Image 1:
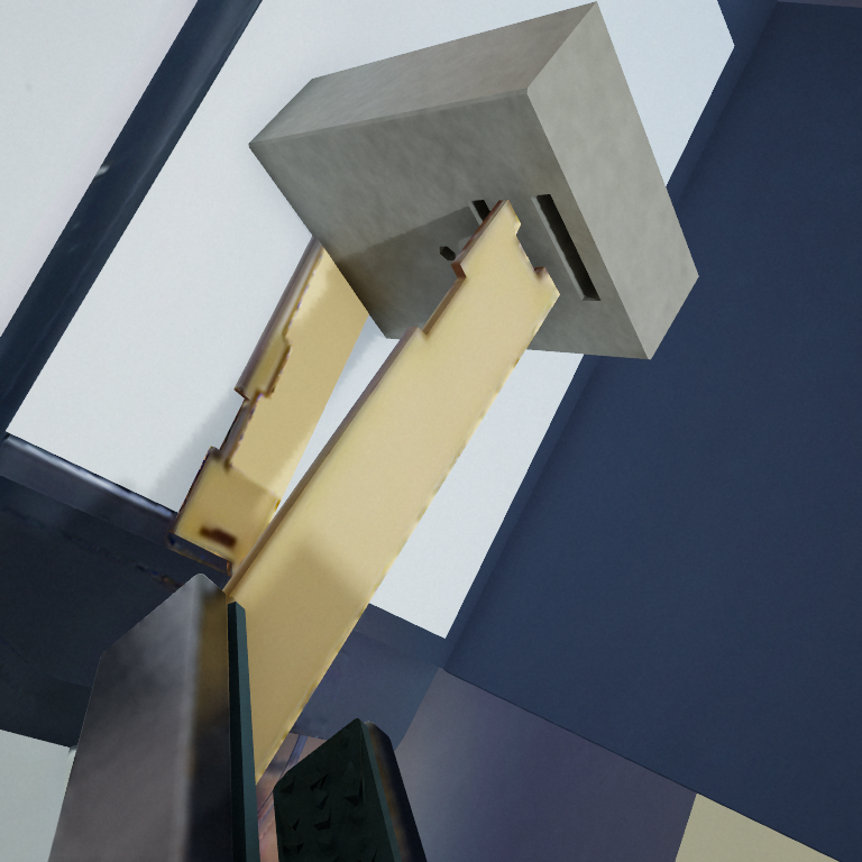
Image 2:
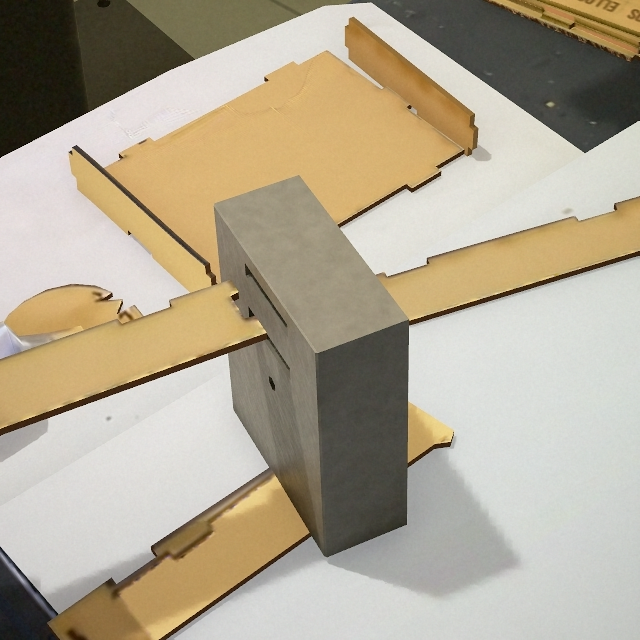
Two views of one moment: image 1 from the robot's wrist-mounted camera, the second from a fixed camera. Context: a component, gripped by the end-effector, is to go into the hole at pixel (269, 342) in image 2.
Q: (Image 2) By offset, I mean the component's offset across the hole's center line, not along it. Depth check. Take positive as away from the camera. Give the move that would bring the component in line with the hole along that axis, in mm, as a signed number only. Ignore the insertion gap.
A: +5.9
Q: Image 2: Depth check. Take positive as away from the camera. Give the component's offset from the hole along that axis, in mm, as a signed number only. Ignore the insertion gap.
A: -5.9
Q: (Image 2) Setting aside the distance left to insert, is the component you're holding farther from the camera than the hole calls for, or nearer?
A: Nearer
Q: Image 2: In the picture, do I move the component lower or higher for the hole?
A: Move it lower in the picture.
